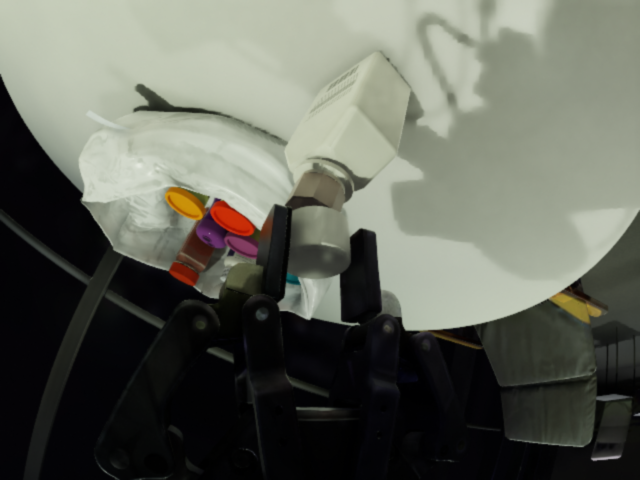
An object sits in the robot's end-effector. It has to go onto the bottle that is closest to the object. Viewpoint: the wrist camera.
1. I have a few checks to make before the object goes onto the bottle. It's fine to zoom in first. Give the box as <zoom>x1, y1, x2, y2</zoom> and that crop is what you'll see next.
<zoom>280, 190, 390, 300</zoom>
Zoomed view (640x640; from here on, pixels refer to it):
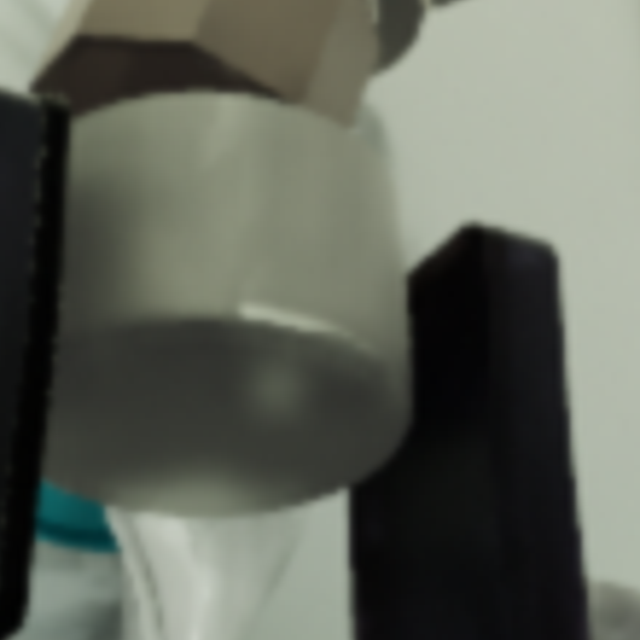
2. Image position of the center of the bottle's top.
[177, 138]
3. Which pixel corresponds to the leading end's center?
[202, 222]
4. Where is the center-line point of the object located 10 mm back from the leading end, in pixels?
[202, 333]
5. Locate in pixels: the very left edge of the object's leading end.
[5, 192]
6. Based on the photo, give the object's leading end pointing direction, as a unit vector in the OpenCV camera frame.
[-0.01, -0.83, 0.56]
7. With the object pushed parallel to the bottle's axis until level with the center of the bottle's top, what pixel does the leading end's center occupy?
[228, 156]
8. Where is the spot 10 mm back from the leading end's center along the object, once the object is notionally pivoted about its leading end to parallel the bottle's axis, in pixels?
[158, 333]
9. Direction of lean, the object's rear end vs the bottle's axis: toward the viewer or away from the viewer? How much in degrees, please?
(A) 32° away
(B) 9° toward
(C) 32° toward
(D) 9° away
B
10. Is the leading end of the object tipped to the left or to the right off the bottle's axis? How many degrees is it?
left, 17°
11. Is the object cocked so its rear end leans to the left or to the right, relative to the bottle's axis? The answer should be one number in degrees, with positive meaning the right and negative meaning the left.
17
